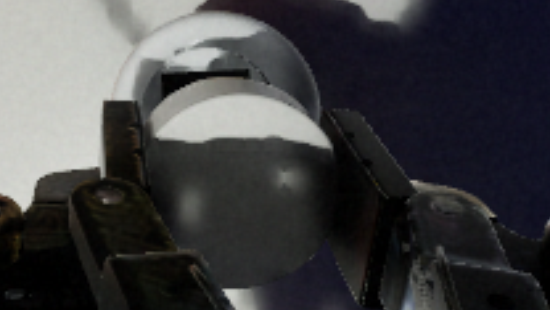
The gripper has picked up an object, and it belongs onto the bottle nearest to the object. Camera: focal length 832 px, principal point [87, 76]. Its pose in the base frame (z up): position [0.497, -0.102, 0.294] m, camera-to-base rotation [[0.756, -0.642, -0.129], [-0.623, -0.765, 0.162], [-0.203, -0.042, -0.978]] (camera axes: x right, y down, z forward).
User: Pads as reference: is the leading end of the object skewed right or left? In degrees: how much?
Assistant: 0 deg

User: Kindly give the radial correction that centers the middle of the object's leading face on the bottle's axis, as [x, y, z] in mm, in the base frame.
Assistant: [2.3, 10.5, 0.0]

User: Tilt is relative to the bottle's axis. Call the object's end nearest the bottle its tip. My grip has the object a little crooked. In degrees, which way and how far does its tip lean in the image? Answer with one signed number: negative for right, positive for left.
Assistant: 11°

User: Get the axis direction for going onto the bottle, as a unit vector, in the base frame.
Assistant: [0.00, 0.00, -1.00]

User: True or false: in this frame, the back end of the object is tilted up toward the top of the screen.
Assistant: False

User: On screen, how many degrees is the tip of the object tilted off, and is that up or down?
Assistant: 18°, up

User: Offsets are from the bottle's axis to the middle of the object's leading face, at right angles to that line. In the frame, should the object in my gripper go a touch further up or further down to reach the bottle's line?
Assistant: up

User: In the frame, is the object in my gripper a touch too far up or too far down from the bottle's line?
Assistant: down

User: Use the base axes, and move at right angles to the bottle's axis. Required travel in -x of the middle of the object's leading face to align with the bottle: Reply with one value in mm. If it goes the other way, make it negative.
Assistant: -2.3

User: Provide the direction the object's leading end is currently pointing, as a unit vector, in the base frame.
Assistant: [0.05, 0.37, -0.93]
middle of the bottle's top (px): [206, 115]
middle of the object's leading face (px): [222, 162]
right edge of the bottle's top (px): [276, 115]
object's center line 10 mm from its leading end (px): [231, 181]
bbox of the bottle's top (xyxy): [140, 48, 275, 182]
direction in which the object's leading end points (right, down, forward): [0.00, -0.27, 0.96]
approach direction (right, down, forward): [0.20, 0.04, 0.98]

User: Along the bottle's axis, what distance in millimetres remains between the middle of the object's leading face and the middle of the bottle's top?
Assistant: Hard to tell from nearly end-on: about 14 to 35 mm. A side view would settle it.
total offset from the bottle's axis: 10.7 mm
